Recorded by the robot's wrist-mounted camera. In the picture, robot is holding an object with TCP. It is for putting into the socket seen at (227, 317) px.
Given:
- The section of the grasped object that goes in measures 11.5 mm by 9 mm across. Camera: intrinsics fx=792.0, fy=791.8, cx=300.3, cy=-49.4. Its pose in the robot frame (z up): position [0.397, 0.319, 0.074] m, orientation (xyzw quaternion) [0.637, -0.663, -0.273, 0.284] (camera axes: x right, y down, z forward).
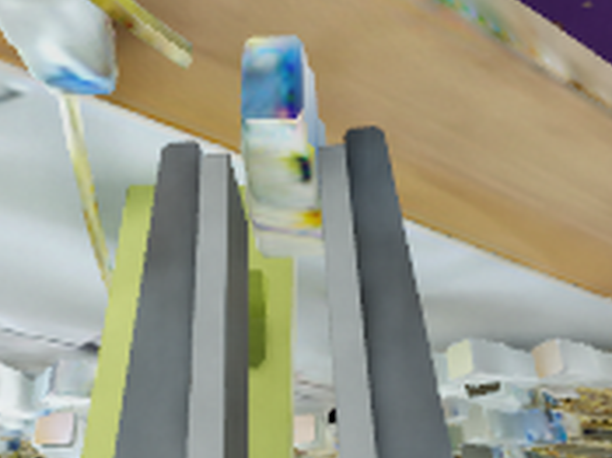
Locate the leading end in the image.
[294, 213]
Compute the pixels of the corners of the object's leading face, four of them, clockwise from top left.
[260, 172], [328, 170], [331, 257], [257, 259]
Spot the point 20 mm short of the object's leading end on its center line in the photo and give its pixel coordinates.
[281, 131]
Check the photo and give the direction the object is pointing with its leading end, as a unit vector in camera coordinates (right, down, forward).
[0.07, 0.68, 0.73]
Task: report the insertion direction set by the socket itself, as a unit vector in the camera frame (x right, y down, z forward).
[0.01, 0.69, 0.72]
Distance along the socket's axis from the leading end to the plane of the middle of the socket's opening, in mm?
44.2 mm
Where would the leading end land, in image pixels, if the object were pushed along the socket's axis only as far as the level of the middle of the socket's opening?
[298, 332]
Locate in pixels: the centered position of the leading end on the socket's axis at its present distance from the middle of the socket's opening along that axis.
[201, 195]
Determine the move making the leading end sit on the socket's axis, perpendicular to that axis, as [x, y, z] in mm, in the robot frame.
[0.2, 11.9, -2.8]
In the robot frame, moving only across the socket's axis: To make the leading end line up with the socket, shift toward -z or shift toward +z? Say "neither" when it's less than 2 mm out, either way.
-z
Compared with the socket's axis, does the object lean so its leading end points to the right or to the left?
Right
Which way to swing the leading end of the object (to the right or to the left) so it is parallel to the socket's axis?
Left
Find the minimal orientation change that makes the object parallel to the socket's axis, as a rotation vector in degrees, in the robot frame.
[0, 1, -3]
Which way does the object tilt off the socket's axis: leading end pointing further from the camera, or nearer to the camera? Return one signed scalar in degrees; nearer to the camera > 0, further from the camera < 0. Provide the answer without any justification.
0
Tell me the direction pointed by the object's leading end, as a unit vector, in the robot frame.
[-1.00, -0.04, -0.01]
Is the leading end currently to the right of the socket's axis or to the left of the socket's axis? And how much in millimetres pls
11.4 mm right
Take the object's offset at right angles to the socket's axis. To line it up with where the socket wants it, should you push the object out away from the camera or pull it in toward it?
Push out
